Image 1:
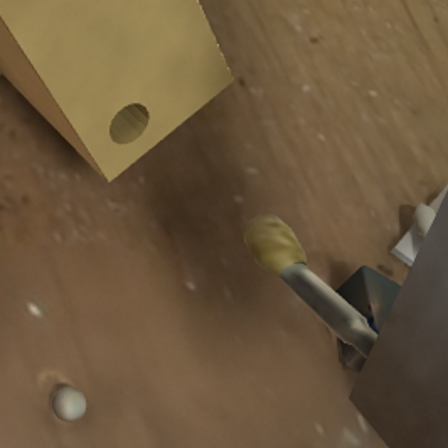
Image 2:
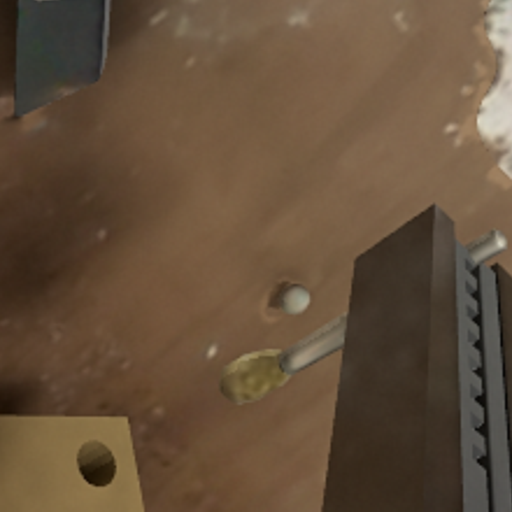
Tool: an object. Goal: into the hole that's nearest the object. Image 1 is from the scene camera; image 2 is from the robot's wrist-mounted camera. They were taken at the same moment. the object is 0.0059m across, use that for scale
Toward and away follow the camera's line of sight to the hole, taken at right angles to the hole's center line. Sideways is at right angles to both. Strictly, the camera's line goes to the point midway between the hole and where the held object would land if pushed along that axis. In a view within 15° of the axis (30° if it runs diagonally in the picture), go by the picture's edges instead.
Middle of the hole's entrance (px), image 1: [129, 124]
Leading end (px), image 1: [252, 223]
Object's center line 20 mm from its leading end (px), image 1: [355, 321]
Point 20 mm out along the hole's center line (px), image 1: [210, 201]
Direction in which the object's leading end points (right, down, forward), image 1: [-0.56, -0.55, 0.62]
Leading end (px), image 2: [226, 390]
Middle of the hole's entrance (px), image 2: [96, 463]
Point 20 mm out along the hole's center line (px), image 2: [193, 407]
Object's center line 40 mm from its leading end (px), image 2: [462, 253]
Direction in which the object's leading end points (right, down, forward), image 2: [-0.76, 0.51, 0.41]
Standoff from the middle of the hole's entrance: 27.7 mm
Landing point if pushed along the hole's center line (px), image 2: [89, 469]
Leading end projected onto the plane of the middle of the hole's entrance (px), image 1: [134, 114]
